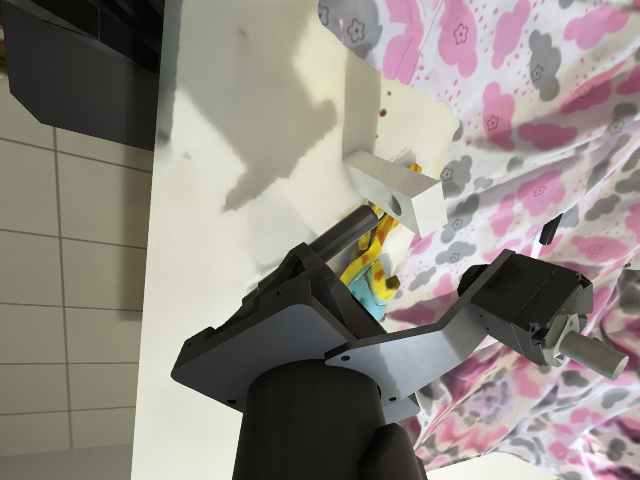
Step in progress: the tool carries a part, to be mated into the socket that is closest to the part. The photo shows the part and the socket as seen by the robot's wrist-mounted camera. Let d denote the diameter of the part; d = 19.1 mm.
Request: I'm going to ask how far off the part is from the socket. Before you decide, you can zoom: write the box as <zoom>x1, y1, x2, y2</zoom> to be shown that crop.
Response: <zoom>280, 160, 410, 290</zoom>
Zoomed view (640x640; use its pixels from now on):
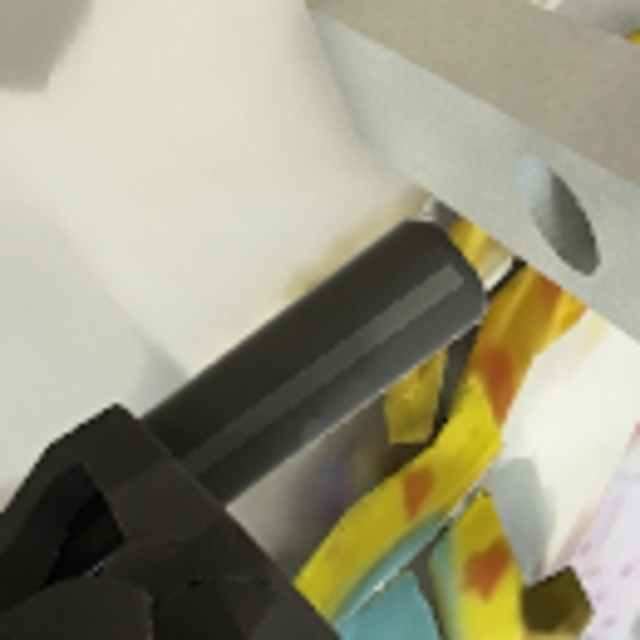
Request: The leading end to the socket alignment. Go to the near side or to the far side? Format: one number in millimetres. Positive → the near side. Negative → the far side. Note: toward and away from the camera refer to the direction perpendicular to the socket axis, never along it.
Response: -1.0
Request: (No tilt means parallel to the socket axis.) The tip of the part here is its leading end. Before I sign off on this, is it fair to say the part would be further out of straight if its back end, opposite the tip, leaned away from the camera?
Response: Yes
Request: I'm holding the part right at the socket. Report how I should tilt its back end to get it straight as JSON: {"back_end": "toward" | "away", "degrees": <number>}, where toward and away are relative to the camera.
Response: {"back_end": "toward", "degrees": 8}
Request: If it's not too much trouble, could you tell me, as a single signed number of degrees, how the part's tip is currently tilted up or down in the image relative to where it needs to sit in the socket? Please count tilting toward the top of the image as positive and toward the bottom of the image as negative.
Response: +6°
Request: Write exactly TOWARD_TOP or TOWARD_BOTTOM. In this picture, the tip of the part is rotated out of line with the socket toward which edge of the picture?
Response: TOWARD_TOP
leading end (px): (458, 257)
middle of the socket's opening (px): (557, 215)
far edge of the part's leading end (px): (452, 260)
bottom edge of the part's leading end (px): (492, 301)
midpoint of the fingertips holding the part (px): (134, 478)
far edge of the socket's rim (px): (537, 227)
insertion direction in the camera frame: [0.86, -0.51, 0.03]
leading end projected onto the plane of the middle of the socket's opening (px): (551, 202)
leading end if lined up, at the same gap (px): (464, 270)
